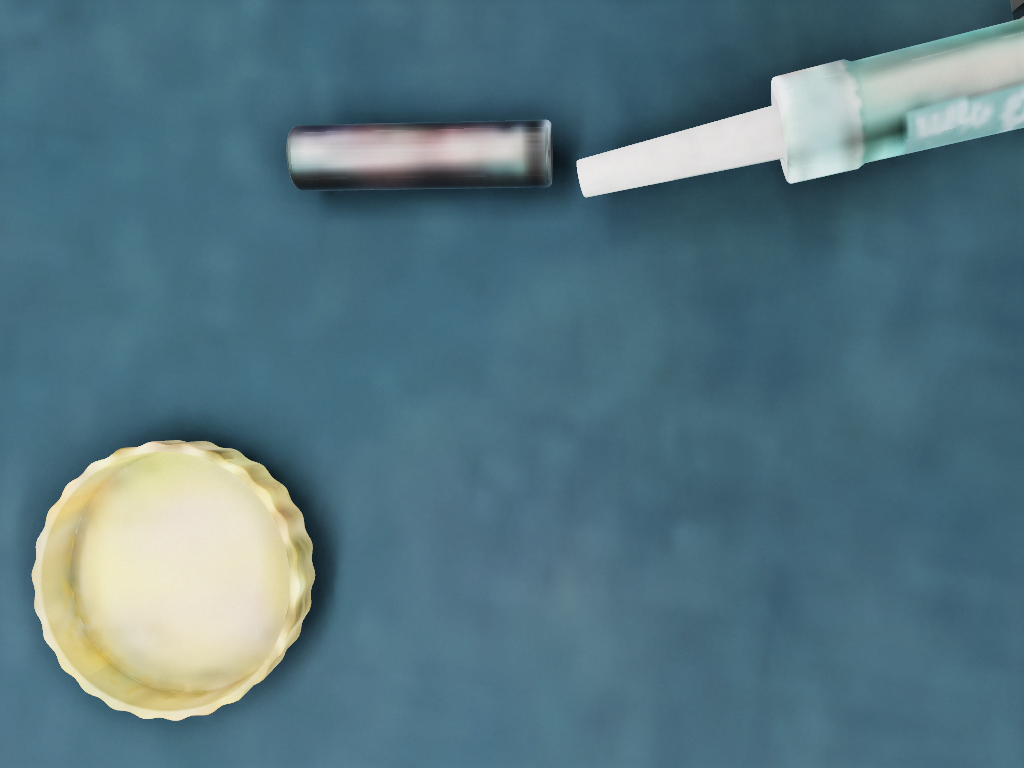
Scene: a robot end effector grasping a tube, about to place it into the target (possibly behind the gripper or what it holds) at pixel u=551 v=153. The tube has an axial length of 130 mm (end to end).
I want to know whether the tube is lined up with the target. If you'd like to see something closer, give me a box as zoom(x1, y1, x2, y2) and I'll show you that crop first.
zoom(510, 60, 750, 300)
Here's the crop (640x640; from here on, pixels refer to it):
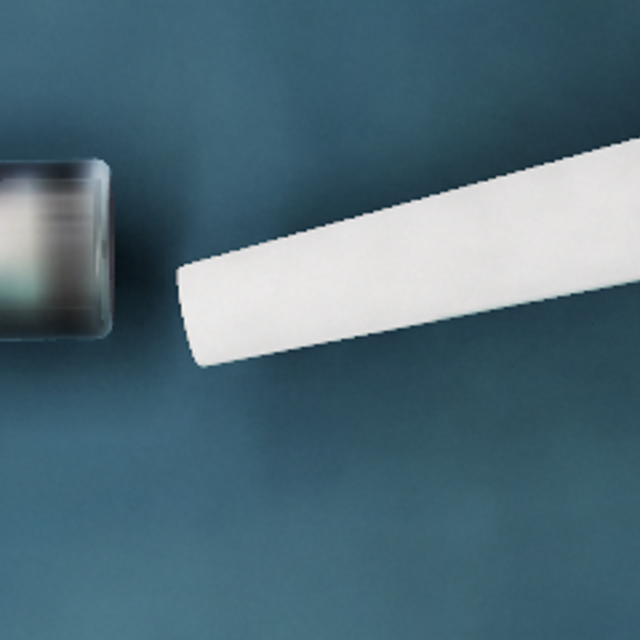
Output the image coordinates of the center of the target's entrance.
[111, 249]
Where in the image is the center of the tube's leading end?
[189, 317]
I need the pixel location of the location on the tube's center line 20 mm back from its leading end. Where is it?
[527, 237]
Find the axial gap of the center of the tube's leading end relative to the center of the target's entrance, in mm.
5.0 mm
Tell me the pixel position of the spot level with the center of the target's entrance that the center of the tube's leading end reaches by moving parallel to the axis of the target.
[106, 318]
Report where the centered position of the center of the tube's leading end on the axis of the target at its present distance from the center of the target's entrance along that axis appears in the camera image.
[190, 248]
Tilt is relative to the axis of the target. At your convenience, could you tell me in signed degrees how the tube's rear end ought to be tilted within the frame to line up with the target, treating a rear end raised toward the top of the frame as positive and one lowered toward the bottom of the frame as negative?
-12°
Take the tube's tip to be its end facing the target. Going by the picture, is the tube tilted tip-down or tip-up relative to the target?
tip-down
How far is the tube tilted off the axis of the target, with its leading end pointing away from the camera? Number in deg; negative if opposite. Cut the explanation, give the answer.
7
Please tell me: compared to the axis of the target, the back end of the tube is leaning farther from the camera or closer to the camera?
closer
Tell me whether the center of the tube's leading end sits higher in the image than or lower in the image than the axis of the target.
lower
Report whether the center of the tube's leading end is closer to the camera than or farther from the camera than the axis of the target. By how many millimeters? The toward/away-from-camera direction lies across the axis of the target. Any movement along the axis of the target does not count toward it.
Hard to tell from this view: probably between 12.0 mm closer and 6.0 mm farther. I'd look again from closer, or from another side.
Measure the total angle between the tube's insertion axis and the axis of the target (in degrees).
14 degrees
